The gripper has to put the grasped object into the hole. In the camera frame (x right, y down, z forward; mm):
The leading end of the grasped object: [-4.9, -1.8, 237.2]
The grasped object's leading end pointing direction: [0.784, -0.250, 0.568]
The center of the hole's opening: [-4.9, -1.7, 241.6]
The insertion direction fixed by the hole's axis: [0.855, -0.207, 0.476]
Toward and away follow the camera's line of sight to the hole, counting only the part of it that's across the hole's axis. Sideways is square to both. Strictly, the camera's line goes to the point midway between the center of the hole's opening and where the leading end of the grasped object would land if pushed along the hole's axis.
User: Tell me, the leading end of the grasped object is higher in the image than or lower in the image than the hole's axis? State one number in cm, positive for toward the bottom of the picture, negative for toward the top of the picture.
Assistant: 0.0
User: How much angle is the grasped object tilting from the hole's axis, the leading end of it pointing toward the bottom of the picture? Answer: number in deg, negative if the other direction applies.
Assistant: -3
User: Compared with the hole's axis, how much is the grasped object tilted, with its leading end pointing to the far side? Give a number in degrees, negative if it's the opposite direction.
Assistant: 6
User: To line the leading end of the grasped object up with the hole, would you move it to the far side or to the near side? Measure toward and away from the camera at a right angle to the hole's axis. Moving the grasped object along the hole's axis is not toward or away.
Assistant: far side
